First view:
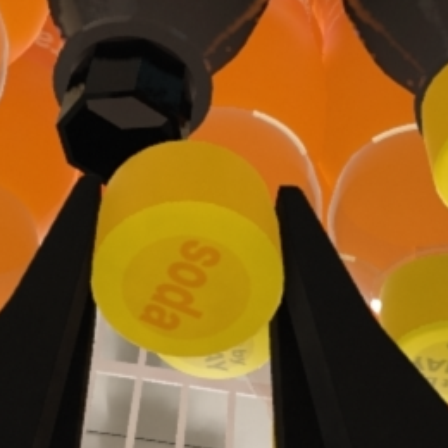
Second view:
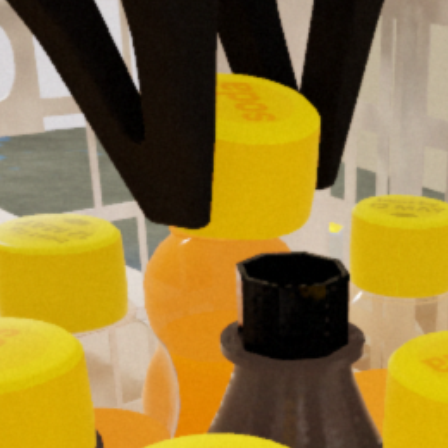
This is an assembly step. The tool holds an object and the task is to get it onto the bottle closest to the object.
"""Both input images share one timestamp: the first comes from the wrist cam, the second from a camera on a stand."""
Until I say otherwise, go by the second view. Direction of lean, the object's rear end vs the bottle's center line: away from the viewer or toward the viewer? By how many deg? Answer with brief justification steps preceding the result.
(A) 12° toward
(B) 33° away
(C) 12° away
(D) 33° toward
If it were straight, the object would be seen about 75° from end-on
It's seen about 63° from end-on
Its rear end leans 75 - 63 = 12° toward the viewer, so its leading end points away from the viewer
So: A
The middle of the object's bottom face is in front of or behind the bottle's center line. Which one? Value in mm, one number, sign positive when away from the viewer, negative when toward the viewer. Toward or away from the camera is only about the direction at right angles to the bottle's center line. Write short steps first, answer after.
The second view: leading end at [235, 202], bottle at [292, 268]
The first view: leading end at [186, 216], bottle at [120, 141]
Let g be the gap along the axis, d the offset away from the second view's camera, and s the offset to the right in the second view
s ≈ -10.4 mm
In the second view it looks 11.9 mm out along the axis: 0.95 g + 0.32 d + 0.01 s = 11.9
In the first view it looks 12.8 mm across the axis (right is positive): -0.54 d - 0.84 s = 12.8
Solving: g = 15.2 mm, d = -7.5 mm
So: -7.5
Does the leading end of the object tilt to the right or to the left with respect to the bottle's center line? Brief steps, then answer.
Leading end at [235, 202]
10 mm back along its center line: [238, 151]
If it were straight, that would be at [233, 146]
The difference has a component of 5.0 px to the right
At about 5.7 px/mm, that's 5.0 / 5.7 = 0.9 mm
Its rear end leans asin(0.9 / 10) = 5° that way, so its leading end points to the left
So: left
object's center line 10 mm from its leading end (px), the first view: [186, 252]
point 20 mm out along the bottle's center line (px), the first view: [102, 223]
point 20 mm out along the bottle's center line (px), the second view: [291, 167]
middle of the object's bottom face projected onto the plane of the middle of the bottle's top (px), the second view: [238, 280]
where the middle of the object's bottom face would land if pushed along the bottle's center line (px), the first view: [193, 154]
